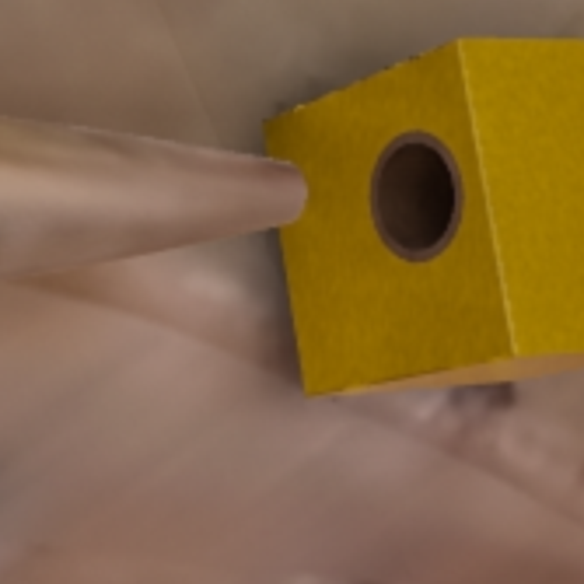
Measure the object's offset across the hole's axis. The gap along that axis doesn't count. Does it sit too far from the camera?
No.

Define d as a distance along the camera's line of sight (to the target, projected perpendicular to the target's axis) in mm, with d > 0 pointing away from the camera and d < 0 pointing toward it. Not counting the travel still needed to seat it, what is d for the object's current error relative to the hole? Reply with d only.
-7.2

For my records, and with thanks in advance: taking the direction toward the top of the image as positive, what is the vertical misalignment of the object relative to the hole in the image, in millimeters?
+1.0 mm
